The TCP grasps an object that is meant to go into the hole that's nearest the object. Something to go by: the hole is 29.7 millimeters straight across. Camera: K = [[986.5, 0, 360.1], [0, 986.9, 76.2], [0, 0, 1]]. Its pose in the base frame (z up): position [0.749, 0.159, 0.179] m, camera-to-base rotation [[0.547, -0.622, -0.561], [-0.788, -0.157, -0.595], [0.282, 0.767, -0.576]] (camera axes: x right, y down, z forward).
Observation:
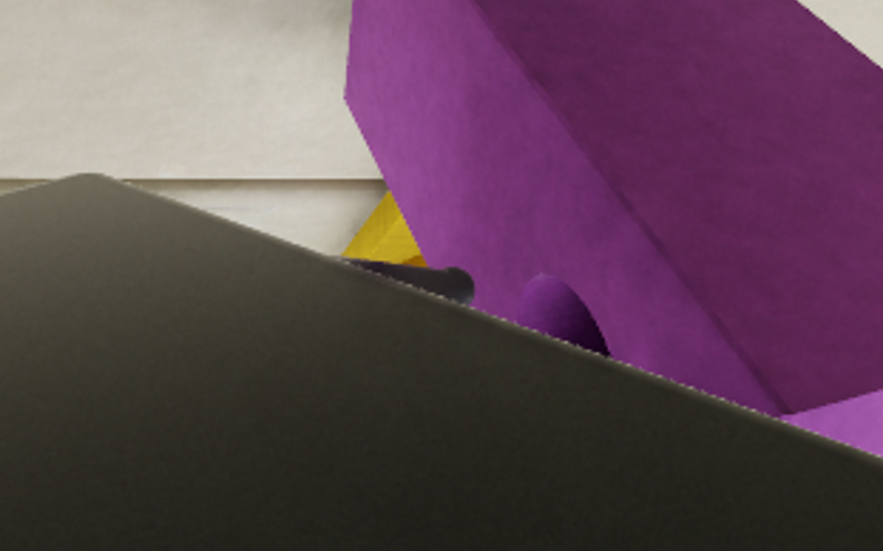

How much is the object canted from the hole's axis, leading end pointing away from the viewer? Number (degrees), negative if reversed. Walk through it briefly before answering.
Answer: Leading end at [471, 285]
10 mm back along its center line: [407, 298]
If it were straight, that would be at [403, 299]
The difference has a component of 3.5 px toward the viewer
At about 2.36 px/mm, that's 3.5 / 2.36 = 1.5 mm
Its back end leans asin(1.5 / 10) = 9° that way, so its leading end points away from the viewer
So: +9

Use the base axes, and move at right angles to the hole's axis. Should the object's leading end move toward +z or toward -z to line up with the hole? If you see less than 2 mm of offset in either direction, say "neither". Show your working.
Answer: Move toward the bottom of the picture ≈ 15.1 mm, along [-0.31, -0.15, 0.94]
Move away from the viewer ≈ 2.9 mm, along [-0.85, -0.40, -0.35]
z: 15.1 × 0.94 + 2.9 × -0.35 = 13.2 mm
So: +z

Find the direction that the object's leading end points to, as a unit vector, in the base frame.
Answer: [0.29, -0.95, -0.05]

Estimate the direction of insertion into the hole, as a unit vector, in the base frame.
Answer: [0.42, -0.91, 0.00]
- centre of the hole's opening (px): [565, 381]
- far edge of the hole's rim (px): [522, 385]
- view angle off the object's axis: 60 deg
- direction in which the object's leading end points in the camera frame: [0.90, -0.07, 0.44]

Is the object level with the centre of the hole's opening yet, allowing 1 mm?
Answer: no
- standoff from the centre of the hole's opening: 11.4 mm
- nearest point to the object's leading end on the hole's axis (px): [491, 399]
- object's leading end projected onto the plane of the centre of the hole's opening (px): [545, 270]
